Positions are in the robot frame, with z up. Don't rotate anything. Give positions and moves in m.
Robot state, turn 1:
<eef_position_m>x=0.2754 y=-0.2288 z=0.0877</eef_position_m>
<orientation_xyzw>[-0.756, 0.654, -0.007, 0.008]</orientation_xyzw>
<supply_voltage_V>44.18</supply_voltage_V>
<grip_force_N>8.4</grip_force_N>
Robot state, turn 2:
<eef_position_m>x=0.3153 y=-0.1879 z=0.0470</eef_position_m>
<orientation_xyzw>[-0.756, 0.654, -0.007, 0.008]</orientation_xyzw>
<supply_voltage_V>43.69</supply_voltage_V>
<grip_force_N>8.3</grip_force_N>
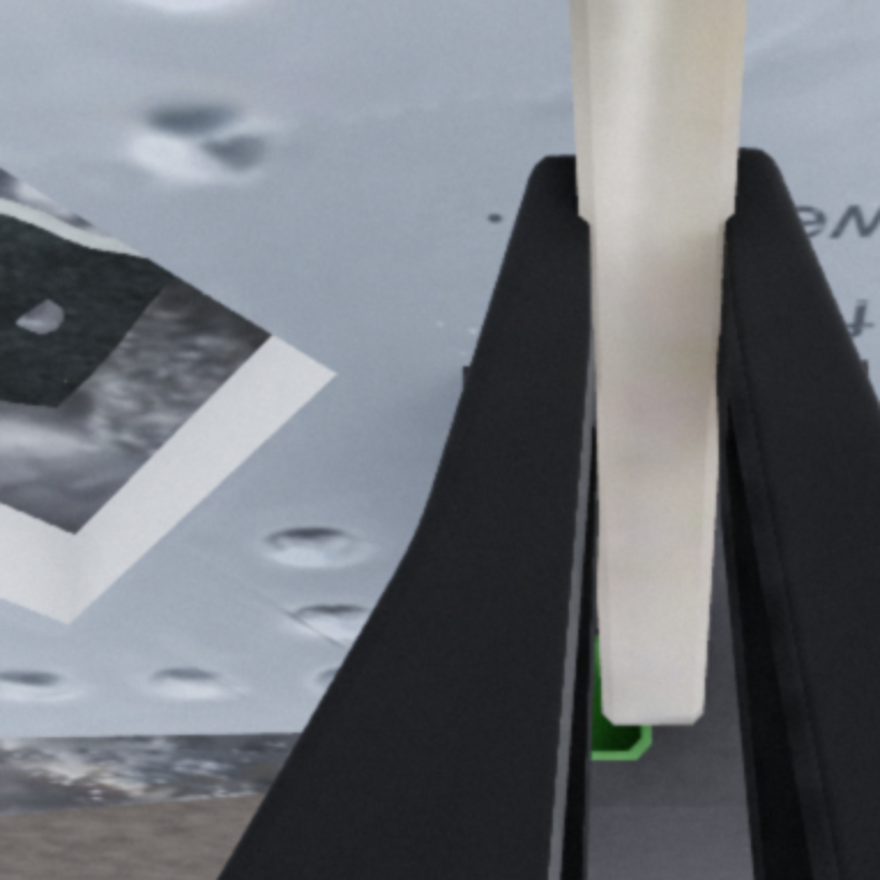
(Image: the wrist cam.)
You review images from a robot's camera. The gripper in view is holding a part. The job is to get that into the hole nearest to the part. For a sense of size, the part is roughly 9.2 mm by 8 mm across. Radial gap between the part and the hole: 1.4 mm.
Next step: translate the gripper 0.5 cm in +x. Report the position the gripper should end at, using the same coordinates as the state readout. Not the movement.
x=0.3203 y=-0.1879 z=0.0470
